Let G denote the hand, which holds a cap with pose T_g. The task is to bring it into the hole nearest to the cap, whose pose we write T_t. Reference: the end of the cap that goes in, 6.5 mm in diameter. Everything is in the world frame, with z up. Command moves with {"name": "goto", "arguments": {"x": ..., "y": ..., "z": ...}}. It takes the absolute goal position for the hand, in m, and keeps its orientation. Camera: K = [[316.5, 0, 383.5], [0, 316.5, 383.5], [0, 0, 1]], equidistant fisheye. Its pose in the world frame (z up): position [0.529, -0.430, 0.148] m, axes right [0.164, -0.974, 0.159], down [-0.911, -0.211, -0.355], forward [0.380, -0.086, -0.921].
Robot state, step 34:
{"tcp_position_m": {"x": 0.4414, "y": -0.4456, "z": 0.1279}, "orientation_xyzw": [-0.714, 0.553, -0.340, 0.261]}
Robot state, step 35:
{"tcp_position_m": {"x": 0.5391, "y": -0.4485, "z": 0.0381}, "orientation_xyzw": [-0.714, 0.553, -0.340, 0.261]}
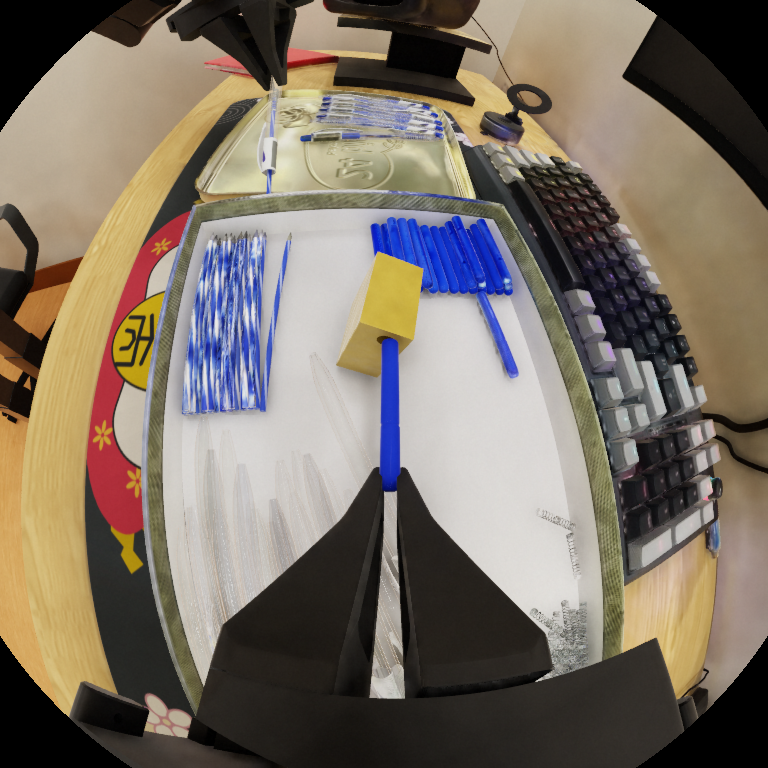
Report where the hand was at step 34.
{"x": 0.4414, "y": -0.4456, "z": 0.1279}
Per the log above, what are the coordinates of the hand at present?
{"x": 0.5391, "y": -0.4485, "z": 0.0381}
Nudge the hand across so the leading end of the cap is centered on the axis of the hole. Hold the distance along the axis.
{"name": "goto", "arguments": {"x": 0.5391, "y": -0.4468, "z": 0.0379}}
